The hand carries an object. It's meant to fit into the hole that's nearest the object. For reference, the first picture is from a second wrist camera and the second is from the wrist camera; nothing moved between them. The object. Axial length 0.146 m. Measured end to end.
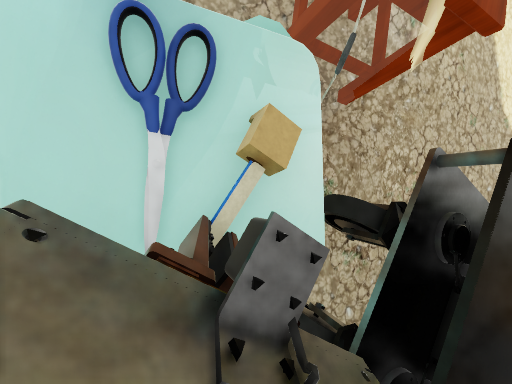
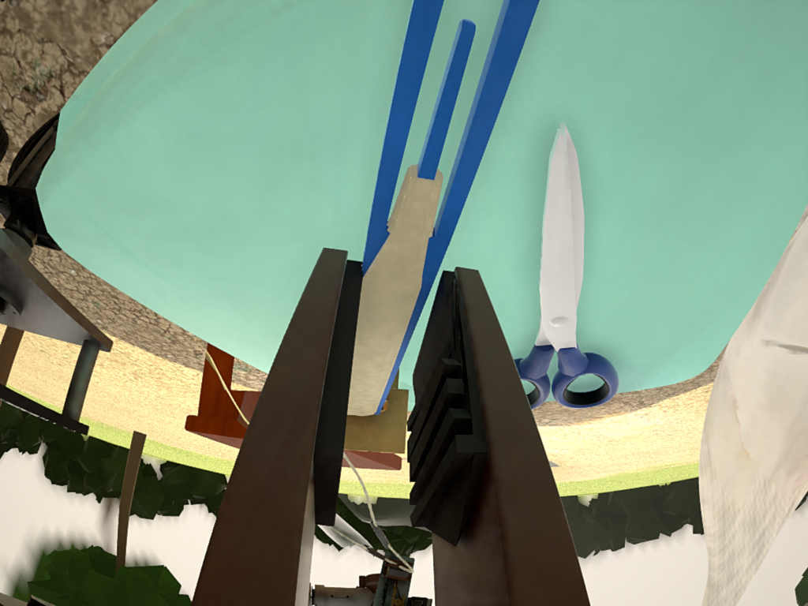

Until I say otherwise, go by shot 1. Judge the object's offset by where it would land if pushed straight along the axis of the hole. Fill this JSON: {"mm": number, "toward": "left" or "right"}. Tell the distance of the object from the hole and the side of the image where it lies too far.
{"mm": 2.9, "toward": "right"}
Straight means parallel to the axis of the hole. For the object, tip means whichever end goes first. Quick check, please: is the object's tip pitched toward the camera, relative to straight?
Yes
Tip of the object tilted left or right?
Right
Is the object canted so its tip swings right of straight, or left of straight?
Right
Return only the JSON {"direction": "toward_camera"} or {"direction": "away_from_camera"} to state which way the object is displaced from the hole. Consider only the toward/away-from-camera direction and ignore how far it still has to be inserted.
{"direction": "toward_camera"}
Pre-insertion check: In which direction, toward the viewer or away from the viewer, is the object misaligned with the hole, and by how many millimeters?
Toward the viewer, 1.9 mm
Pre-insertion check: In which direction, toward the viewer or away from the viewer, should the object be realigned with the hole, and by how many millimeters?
Away from the viewer, 1.9 mm
